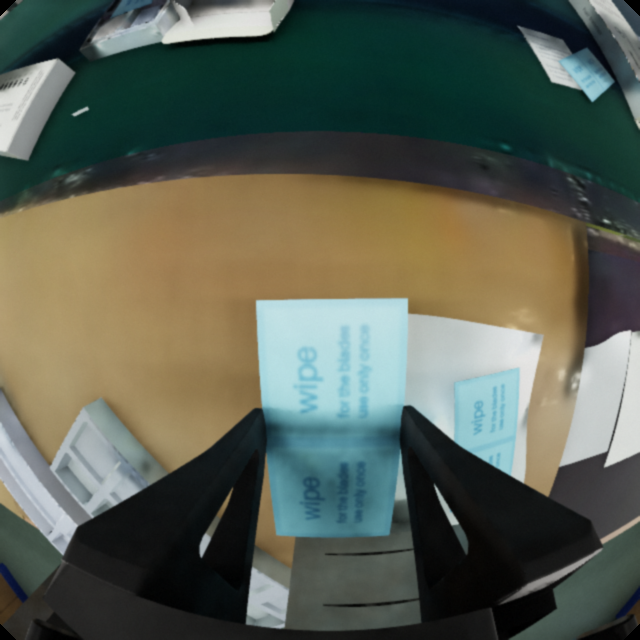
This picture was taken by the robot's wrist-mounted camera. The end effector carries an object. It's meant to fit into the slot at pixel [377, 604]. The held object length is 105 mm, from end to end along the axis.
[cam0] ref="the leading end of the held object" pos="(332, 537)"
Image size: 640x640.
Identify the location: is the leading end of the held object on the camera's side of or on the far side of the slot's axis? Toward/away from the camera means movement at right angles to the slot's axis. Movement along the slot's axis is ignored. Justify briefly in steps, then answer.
Leading end at (332, 537), slot at (377, 604)
Gap along the axis ≈ 31.0 mm
Pushed straight in, it lands at (333, 565)
Its miss has a component of 35.1 px away from the camera
Scale that way ≈ 1.64 px/mm
Offset = 35.1 / 1.64 = 21.4 mm
Answer: Far side

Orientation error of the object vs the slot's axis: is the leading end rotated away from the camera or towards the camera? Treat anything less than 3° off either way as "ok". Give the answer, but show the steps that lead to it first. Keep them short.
If it were straight, the object would be seen about 32° from end-on
It's seen about 42° from end-on
Its rear end leans 42 - 32 = 10° away from the camera, so its leading end points towards the camera
Answer: Towards

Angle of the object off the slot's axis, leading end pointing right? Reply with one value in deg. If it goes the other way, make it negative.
+1

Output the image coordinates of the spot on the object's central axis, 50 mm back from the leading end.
(333, 448)

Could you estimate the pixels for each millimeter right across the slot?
2.1

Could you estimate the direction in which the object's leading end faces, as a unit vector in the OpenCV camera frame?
[0.02, 0.99, 0.12]

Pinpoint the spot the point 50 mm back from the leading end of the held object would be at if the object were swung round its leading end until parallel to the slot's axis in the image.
(332, 462)

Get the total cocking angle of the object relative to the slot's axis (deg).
10°
